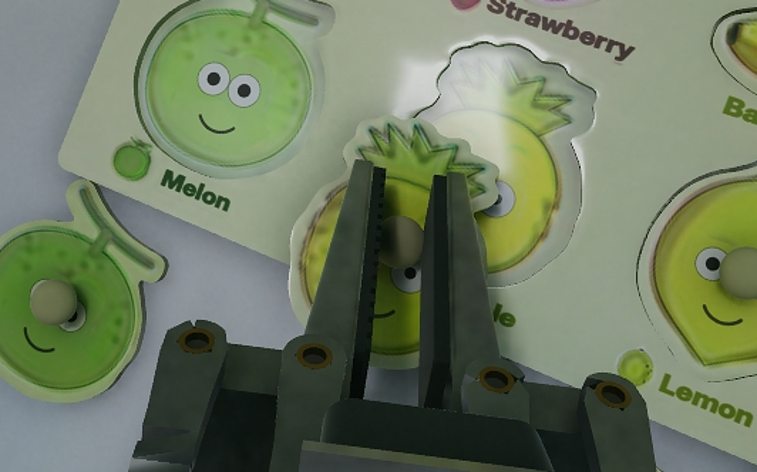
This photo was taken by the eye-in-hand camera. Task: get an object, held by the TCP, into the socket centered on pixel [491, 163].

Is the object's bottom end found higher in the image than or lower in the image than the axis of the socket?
lower
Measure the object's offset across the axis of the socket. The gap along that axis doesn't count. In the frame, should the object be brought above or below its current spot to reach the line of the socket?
Above
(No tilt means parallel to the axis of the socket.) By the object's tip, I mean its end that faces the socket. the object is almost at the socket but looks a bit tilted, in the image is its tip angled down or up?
its tip is angled down.
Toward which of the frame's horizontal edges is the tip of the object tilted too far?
Toward the bottom edge
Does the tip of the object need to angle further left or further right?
Further right
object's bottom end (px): (395, 240)
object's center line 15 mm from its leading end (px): (399, 234)
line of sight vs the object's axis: 7°
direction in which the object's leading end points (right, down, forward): [-0.04, 0.16, 0.99]
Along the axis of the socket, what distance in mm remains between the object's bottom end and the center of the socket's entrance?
Hard to tell from nearly end-on: about 1 to 26 mm. A look from the side would settle it.
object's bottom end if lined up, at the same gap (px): (491, 159)
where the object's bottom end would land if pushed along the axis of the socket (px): (400, 240)
